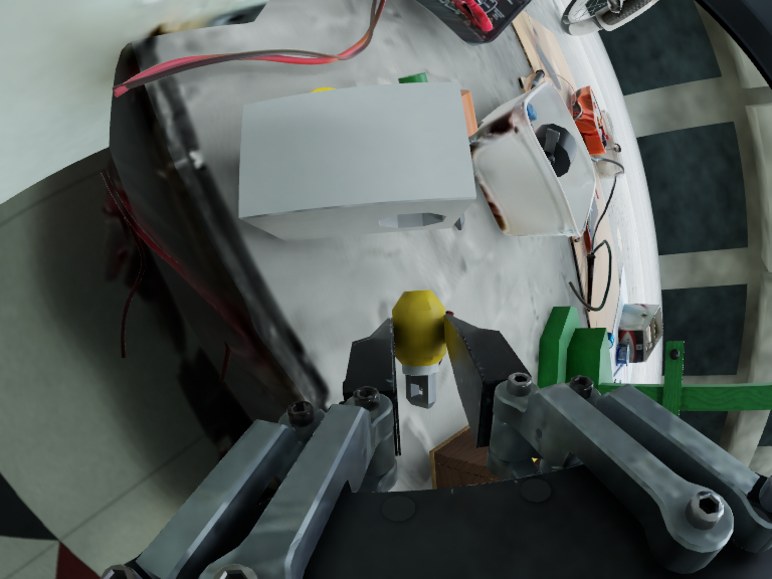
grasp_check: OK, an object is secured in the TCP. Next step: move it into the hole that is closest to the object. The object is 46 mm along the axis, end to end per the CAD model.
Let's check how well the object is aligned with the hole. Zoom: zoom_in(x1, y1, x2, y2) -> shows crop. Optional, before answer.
zoom_in(260, 130, 600, 470)
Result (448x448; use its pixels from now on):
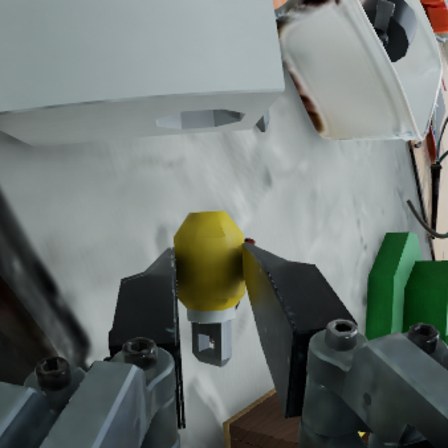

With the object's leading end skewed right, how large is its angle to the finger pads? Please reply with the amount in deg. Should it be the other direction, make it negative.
1

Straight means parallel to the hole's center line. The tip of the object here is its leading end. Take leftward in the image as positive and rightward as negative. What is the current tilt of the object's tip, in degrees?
-2°

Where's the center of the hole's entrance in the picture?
[200, 120]

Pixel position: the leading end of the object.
[207, 211]

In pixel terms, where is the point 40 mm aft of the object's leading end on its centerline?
[211, 343]

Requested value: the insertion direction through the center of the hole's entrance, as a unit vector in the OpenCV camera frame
[-0.07, -1.00, 0.01]

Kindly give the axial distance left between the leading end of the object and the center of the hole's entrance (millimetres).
26.5 mm

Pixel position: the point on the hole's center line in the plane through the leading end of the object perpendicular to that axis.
[207, 211]

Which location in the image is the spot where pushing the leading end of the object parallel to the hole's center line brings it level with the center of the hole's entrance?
[200, 121]
